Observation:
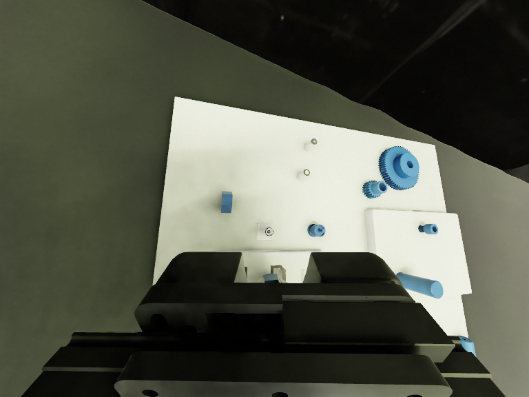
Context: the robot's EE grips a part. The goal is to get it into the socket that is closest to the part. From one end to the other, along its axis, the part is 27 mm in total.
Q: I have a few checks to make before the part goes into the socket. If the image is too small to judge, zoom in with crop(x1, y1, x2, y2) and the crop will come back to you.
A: crop(220, 230, 320, 330)
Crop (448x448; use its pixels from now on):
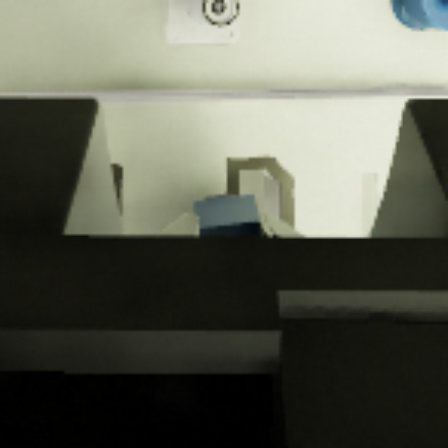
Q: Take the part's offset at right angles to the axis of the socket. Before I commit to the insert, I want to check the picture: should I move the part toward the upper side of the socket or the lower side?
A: Move it toward the upper side in the picture.
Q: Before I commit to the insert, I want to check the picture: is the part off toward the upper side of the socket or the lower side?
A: It's off toward the lower side in the picture.
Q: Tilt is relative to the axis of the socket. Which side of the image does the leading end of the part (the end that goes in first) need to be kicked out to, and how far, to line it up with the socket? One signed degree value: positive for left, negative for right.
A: 15.2°
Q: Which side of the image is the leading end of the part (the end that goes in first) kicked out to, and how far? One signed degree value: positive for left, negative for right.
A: -15.2°
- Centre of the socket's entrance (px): (260, 213)
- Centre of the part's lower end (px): (228, 235)
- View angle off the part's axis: 18.0 degrees
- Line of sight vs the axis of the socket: 23.7 degrees
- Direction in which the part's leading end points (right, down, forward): [0.00, 0.13, 0.99]
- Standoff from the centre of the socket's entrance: 4.5 mm
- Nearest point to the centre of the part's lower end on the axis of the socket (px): (267, 219)
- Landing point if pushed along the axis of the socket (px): (222, 229)
